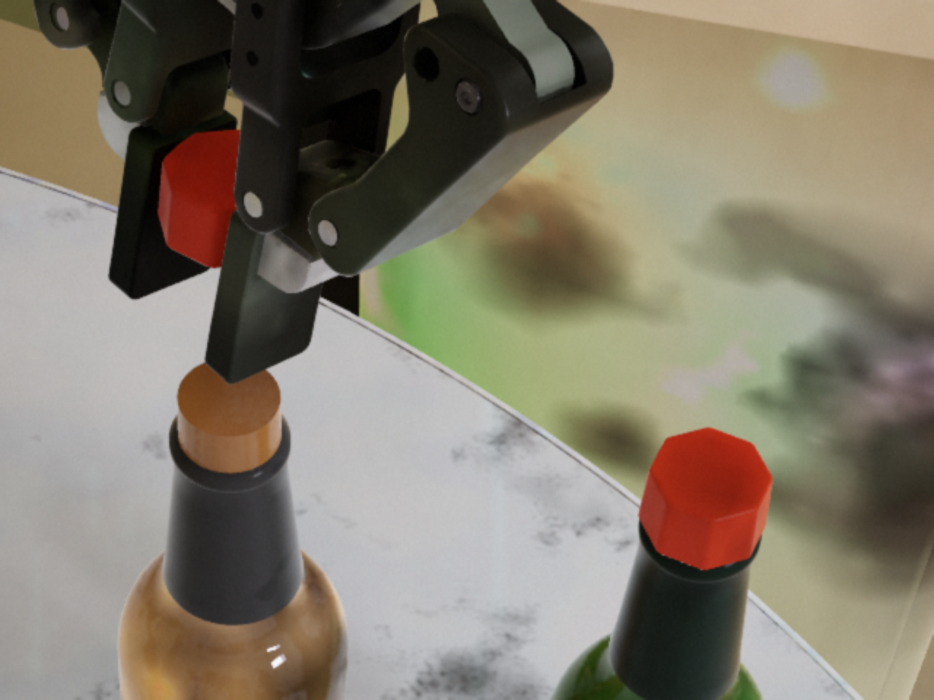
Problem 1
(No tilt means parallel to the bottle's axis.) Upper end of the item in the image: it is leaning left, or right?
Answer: right
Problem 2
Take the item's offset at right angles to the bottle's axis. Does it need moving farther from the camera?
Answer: No.
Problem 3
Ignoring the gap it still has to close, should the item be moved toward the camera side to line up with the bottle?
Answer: Yes
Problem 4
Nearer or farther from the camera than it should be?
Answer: farther
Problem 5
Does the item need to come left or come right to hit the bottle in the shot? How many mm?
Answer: Right, 0.8 mm
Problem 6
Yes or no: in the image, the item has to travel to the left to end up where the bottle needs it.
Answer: No
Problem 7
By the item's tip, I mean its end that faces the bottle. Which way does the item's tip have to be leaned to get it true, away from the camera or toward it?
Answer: Away
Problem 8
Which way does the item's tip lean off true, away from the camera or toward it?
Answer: Toward
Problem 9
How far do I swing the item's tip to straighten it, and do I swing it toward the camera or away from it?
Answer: 3°, away from the camera
